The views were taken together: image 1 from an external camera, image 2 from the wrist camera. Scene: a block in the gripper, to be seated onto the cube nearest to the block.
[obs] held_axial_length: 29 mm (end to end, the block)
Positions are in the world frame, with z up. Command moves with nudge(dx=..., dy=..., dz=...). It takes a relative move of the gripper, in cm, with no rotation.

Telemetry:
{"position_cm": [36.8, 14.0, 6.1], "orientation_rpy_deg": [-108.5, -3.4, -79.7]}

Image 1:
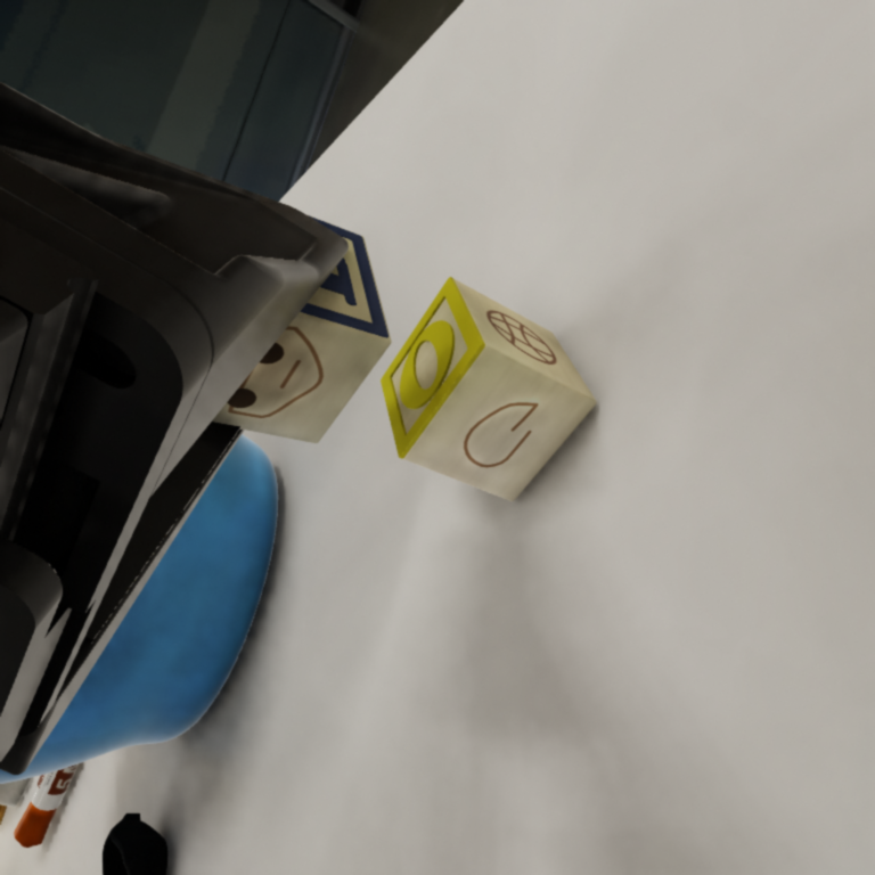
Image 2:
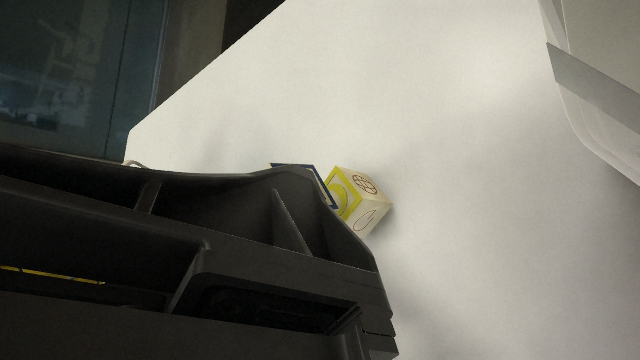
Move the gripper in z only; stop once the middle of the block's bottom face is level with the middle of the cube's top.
nudge(dx=0.0, dy=0.0, dz=-1.9)

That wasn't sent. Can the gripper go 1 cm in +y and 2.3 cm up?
nudge(dx=0.0, dy=1.0, dz=2.3)
